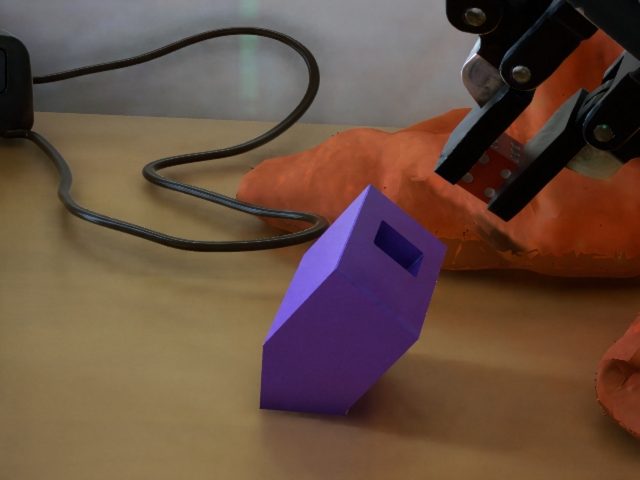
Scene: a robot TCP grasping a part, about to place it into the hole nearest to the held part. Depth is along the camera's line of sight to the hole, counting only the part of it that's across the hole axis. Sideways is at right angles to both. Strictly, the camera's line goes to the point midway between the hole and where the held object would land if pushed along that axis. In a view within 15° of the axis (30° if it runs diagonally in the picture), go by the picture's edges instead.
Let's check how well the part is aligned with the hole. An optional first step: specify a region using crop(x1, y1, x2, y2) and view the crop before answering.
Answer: crop(310, 130, 540, 360)
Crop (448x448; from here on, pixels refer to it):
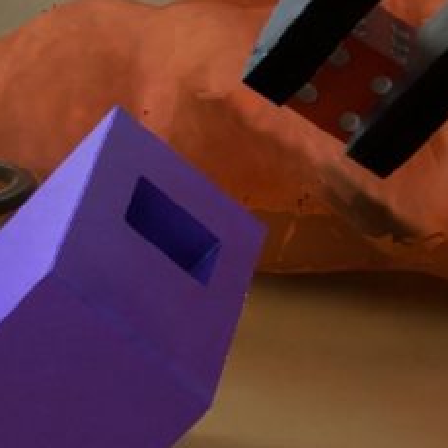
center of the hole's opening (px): x=173, y=230
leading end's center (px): x=317, y=101
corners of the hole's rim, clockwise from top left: x=140, y=173, x=222, y=241, x=206, y=288, x=122, y=220
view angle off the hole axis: 65°
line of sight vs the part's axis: 65°
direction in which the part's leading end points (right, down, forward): [-0.55, 0.68, 0.48]
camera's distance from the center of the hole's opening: 56.9 cm
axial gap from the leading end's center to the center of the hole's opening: 27 mm
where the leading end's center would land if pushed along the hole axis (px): x=194, y=228

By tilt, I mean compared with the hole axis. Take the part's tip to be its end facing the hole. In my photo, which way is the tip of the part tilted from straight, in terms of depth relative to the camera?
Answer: Away from the camera

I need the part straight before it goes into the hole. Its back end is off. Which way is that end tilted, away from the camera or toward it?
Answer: Toward the camera.

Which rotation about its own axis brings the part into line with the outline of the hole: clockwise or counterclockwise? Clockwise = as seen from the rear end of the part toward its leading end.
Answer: clockwise

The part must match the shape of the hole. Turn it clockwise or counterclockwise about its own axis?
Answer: clockwise

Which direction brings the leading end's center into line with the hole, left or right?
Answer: left

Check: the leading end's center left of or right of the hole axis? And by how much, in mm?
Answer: right, 2 mm

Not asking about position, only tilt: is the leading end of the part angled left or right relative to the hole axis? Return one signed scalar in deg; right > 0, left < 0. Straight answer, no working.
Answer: 3

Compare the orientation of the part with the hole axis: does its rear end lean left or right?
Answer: left

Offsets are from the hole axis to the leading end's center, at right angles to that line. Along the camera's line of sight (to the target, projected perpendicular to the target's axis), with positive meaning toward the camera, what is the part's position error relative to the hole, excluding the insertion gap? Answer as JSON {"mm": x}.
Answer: {"mm": -5}

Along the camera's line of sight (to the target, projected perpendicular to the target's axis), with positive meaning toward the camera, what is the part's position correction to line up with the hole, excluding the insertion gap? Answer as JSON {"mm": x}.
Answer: {"mm": 5}
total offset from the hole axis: 6 mm
